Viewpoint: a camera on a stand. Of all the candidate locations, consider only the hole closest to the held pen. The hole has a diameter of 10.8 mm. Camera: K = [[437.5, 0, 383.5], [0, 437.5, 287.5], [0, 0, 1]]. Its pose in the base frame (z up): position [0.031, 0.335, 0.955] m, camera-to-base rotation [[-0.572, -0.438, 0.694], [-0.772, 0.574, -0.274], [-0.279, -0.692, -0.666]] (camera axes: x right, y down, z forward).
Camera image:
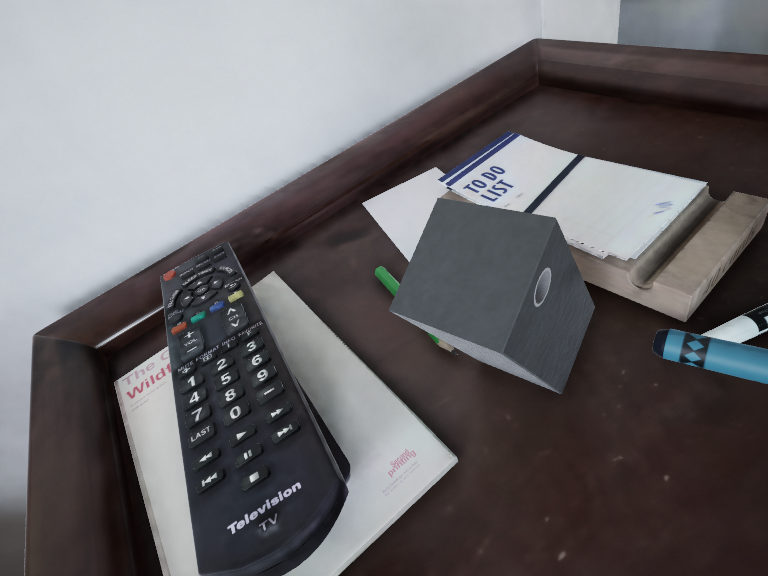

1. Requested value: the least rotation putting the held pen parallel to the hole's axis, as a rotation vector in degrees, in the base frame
[1, -4, -2]

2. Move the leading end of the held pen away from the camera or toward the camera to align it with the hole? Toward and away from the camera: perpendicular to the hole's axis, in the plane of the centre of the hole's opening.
away

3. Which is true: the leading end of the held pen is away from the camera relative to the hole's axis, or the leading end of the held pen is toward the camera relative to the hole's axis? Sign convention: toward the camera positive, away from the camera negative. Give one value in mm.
3.0

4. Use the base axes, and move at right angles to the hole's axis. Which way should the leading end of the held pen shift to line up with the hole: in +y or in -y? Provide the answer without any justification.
-y

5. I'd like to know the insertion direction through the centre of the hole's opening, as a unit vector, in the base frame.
[0.96, 0.27, 0.00]

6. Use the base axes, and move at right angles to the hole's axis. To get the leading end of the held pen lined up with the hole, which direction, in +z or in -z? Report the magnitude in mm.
1.6 mm +z

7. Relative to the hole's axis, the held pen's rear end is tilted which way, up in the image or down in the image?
up

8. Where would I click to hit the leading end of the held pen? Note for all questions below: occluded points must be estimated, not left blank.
(653, 340)

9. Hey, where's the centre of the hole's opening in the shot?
(542, 287)

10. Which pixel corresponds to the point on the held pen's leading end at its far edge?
(655, 340)

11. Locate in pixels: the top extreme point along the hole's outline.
(548, 270)

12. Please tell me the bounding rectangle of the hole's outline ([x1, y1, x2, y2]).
[535, 270, 549, 303]

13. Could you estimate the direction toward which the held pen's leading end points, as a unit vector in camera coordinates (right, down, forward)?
[-0.76, -0.19, 0.62]

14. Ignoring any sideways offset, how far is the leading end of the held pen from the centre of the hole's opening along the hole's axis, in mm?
32.7 mm

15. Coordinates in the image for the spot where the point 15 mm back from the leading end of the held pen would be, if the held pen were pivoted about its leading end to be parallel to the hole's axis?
(722, 361)

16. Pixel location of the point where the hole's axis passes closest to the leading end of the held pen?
(661, 319)

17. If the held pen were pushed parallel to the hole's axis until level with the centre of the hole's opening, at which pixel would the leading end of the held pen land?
(534, 305)
